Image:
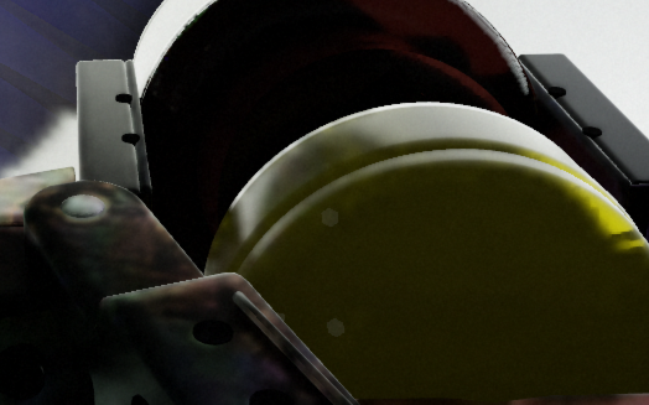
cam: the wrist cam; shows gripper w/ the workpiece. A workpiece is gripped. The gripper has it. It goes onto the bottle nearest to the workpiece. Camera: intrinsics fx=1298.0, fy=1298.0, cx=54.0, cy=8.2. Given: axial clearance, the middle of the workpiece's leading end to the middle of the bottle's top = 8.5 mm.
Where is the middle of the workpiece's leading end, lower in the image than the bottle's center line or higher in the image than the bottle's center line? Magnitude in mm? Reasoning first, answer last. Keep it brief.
Leading end at [408, 292], bottle at [376, 206]
Gap along the axis ≈ 8.5 mm
Pushed straight on, it lands at [390, 270]
Its miss has a component of 63.9 px toward the bottom of the picture
Scale that way ≈ 9.7 px/mm
Offset = 63.9 / 9.7 = 6.6 mm
Answer: Lower, 6.6 mm
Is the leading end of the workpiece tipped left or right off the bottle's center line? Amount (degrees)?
Left, 3 deg
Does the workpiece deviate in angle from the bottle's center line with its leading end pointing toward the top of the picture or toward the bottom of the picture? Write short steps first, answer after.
Leading end at [408, 292]
10 mm back along its center line: [437, 352]
If it were straight, that would be at [433, 323]
The difference has a component of 30.5 px toward the bottom of the picture
At about 11.18 px/mm, that's 30.5 / 11.18 = 2.7 mm
Its rear end leans asin(2.7 / 10) = 16° that way, so its leading end points toward the top of the picture
Answer: Up
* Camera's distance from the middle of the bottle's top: 13.8 cm
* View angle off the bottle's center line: 16 deg
